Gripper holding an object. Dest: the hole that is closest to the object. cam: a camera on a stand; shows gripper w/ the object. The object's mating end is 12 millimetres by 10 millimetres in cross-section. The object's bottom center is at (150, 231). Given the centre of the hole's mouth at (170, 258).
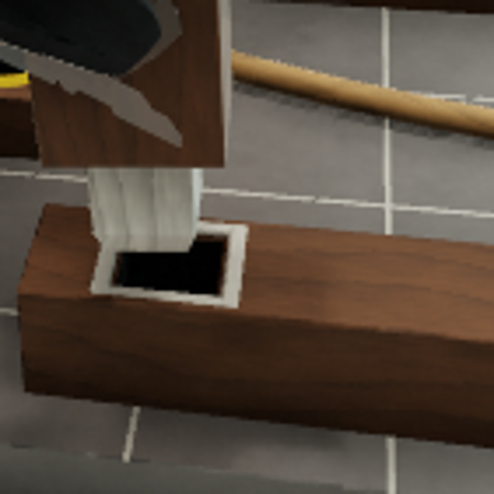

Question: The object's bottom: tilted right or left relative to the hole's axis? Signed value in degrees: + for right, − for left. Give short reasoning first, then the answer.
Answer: Bottom at (150, 231)
20 mm back along its center line: (138, 92)
If it were straight, that would be at (152, 92)
The difference has a component of 13.9 px left
At about 9.02 px/mm, that's 13.9 / 9.02 = 1.5 mm
Its back end leans asin(1.5 / 20) = 4° that way, so its bottom points right
So: 4

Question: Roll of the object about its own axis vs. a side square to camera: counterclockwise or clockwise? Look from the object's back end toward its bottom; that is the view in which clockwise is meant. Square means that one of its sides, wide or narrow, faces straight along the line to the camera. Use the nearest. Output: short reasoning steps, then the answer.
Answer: Across its bottom, its midline runs from (107, 230) to (194, 231)
Square to the camera, that would run from (106, 234) to (194, 227)
So it's rolled about 9° clockwise
So: clockwise

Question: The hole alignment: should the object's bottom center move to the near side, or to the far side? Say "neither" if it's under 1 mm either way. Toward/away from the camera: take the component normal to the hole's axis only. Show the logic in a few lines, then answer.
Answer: Bottom at (150, 231), hole at (170, 258)
Gap along the axis ≈ 6.9 mm
Pushed straight in, it lands at (149, 273)
Its miss has a component of 15.9 px to the near side
Scale that way ≈ 5.26 px/mm
Offset = 15.9 / 5.26 = 3.0 mm
So: far side
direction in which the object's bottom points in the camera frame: [0.12, 0.79, 0.61]
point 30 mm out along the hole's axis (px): (175, 53)
